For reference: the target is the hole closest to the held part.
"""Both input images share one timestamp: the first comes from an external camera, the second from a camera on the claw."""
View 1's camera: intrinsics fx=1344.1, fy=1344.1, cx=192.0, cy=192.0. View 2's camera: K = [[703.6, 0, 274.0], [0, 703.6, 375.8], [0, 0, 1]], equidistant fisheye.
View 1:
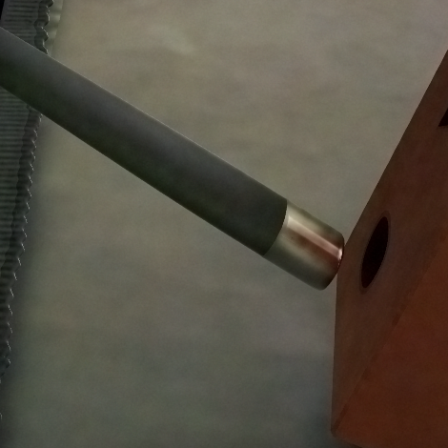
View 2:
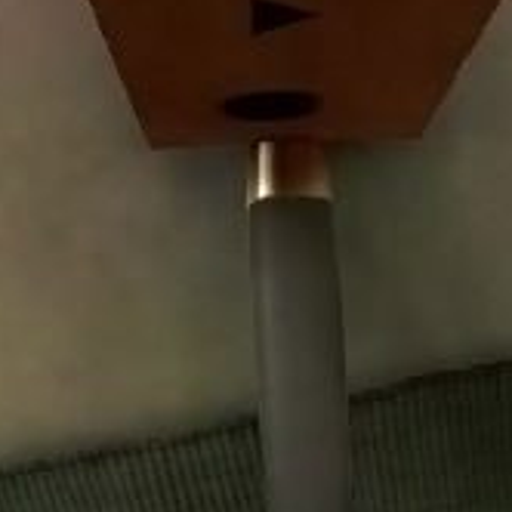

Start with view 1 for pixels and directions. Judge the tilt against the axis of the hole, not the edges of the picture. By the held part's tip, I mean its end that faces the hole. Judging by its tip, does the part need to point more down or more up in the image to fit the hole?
up
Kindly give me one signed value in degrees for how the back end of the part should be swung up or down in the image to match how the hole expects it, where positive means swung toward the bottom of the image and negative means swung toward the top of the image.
+8°
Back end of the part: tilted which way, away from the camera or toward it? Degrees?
Toward the camera, 4°
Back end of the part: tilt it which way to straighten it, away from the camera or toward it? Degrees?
Away from the camera, 4°
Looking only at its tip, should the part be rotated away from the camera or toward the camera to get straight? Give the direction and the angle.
Toward the camera, 4°
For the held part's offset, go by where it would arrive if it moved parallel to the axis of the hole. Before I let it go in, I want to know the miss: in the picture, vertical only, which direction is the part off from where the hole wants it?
Down
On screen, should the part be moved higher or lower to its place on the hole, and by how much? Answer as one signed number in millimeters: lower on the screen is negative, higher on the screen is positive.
+4.6 mm
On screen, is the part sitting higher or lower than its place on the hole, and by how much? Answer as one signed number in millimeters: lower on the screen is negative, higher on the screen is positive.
-4.6 mm
